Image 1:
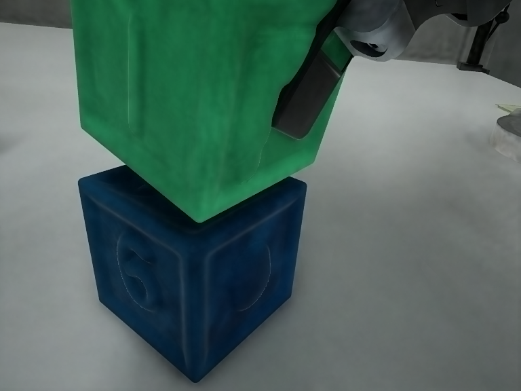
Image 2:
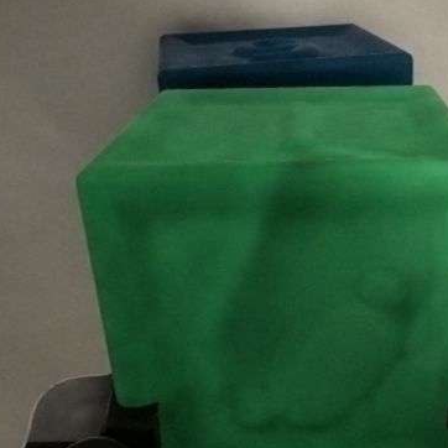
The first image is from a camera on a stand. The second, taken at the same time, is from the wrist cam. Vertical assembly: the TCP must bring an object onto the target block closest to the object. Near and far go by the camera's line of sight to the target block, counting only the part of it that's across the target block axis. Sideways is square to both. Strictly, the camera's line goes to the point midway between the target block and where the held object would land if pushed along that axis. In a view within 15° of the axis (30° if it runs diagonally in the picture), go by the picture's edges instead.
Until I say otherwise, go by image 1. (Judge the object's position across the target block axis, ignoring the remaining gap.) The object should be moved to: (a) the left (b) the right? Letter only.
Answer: a
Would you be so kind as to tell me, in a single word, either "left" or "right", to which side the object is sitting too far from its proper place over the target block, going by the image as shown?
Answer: right
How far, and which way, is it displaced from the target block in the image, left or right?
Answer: 2.1 mm right
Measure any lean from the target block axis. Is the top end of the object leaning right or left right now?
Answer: Right
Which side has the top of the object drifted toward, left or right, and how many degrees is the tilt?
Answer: Right, 7°
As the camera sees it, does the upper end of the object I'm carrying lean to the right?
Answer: Yes
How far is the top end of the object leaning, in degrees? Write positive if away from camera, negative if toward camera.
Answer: -9°
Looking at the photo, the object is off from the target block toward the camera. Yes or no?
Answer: No
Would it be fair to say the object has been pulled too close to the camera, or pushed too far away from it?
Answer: pushed
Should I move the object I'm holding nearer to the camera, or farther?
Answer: I should move it nearer.
